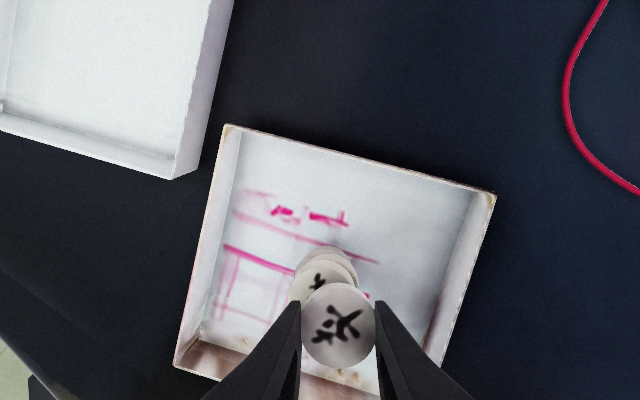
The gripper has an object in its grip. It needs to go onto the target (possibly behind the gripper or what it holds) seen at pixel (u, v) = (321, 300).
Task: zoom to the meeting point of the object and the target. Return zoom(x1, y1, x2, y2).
zoom(250, 240, 410, 400)
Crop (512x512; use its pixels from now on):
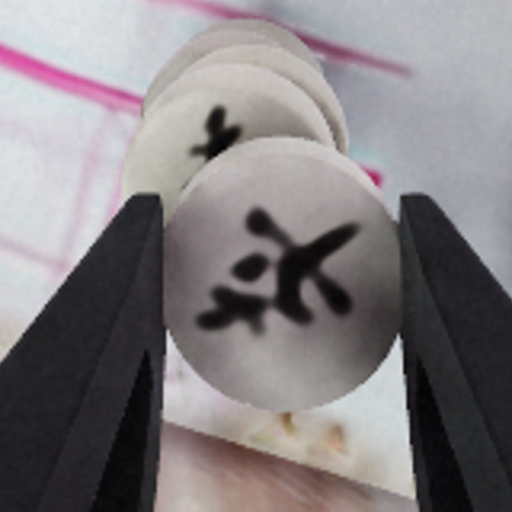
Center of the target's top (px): [227, 194]
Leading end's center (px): [282, 252]
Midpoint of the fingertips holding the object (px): [280, 237]
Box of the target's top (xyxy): [120, 87, 337, 297]
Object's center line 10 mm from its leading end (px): [281, 281]
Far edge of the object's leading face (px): [264, 369]
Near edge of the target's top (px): [243, 88]
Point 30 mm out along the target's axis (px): [195, 334]
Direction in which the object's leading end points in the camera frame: [0.06, 0.08, 0.99]
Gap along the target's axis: 5.7 mm
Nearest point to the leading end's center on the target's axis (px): [222, 215]
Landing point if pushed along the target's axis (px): [284, 229]
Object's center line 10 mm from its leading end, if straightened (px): [278, 298]
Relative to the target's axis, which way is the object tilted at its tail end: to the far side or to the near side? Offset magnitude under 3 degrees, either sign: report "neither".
Near side
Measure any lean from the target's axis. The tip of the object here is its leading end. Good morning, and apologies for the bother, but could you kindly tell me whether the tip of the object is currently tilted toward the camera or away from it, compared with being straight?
Away
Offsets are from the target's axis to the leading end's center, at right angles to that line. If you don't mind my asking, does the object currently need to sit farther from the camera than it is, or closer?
closer
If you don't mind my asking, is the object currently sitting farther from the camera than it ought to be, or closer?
farther
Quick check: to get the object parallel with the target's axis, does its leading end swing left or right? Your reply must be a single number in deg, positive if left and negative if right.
-1
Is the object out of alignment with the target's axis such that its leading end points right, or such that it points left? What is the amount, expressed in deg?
Left, 1 degree
